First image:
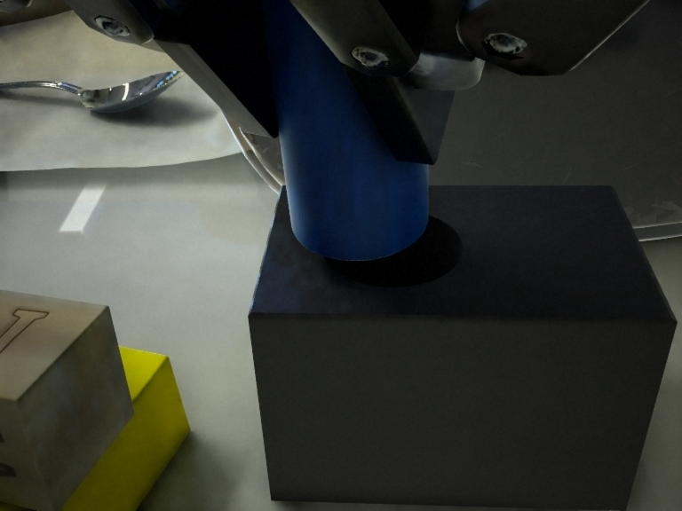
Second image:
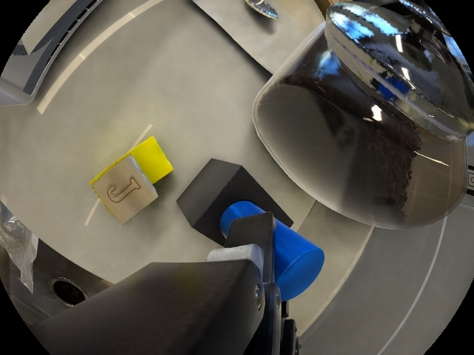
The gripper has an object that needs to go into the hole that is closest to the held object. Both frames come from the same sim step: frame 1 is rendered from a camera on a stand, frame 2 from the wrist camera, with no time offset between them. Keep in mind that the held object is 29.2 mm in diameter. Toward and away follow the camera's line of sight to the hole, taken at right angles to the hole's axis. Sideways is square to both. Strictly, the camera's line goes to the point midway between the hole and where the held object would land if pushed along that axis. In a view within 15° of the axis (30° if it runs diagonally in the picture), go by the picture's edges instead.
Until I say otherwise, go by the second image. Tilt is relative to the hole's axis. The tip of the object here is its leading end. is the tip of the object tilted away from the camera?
yes
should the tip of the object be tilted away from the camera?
no
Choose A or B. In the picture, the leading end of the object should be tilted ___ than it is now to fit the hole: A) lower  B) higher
A
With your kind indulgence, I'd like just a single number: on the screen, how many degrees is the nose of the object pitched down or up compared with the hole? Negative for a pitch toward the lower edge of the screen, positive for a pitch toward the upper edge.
+4.1°
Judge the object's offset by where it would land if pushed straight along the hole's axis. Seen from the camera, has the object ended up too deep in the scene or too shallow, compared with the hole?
Too shallow
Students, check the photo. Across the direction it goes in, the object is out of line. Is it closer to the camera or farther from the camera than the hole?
Closer
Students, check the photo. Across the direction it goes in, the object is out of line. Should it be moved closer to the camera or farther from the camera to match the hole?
Farther
